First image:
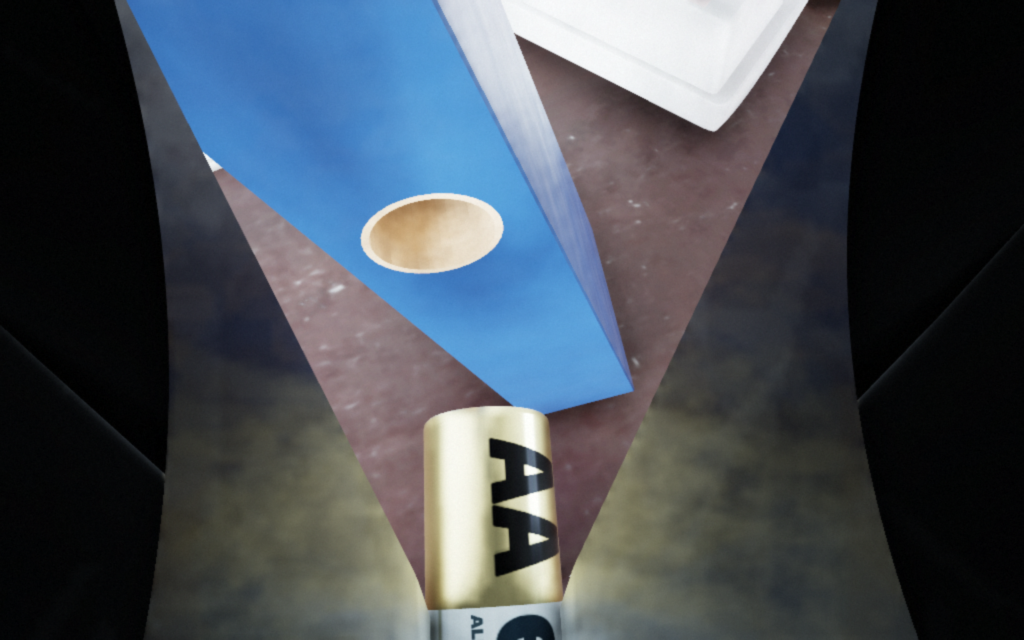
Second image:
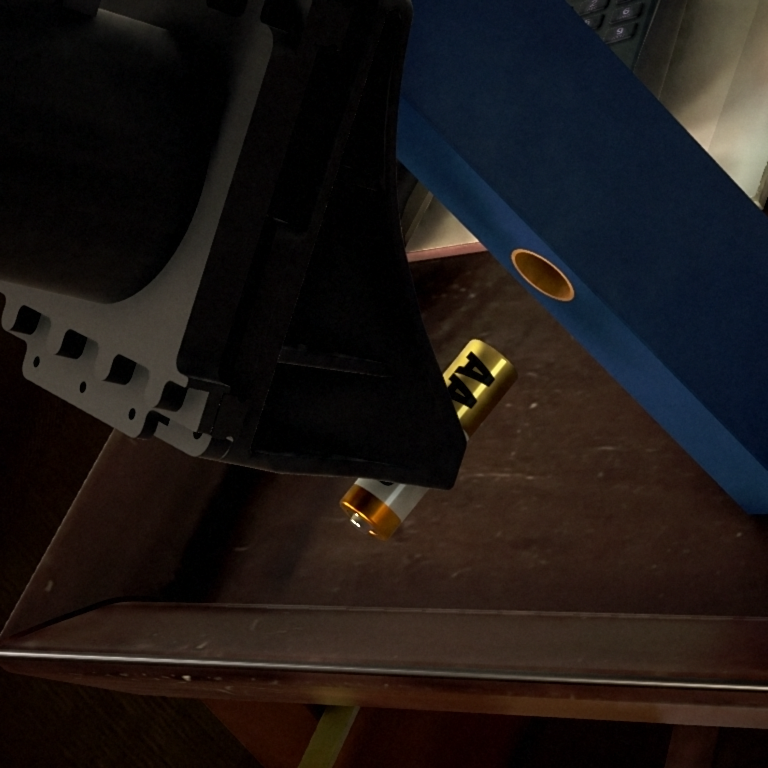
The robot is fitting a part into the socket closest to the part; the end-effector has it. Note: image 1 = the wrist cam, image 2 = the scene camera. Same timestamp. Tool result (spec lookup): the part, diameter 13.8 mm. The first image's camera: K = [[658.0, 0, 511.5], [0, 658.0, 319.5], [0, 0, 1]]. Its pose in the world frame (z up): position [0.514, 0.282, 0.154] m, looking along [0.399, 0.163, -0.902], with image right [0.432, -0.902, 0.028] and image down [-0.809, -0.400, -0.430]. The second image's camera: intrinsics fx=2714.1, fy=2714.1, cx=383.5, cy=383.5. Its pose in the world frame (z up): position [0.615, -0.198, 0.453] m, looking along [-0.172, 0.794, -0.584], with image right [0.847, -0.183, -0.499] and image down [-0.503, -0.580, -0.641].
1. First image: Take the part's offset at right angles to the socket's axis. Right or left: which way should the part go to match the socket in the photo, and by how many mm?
Left, 3 mm

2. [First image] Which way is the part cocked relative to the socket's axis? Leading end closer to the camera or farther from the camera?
closer

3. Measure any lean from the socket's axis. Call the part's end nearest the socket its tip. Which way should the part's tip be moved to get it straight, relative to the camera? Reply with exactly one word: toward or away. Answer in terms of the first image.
away

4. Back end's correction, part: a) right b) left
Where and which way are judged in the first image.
a

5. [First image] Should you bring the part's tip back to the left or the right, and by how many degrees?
The left, 6°

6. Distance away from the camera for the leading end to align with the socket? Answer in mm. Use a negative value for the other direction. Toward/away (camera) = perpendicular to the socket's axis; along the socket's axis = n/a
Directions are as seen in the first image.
-2

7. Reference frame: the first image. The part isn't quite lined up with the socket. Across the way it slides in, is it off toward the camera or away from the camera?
away
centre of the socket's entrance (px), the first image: [433, 237]
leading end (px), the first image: [486, 420]
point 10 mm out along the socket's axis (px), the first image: [443, 308]
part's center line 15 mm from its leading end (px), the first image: [492, 564]
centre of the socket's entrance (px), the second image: [542, 275]
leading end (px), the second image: [495, 357]
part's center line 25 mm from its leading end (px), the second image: [427, 441]
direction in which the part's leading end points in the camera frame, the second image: [0.62, -0.76, 0.20]
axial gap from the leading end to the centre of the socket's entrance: 24 mm
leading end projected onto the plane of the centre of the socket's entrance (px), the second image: [554, 281]
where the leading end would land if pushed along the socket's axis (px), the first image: [457, 240]

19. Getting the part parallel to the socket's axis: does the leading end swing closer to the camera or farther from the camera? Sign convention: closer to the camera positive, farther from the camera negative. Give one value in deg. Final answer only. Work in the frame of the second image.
-7

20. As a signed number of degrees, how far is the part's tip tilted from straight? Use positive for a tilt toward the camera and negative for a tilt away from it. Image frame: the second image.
+7°
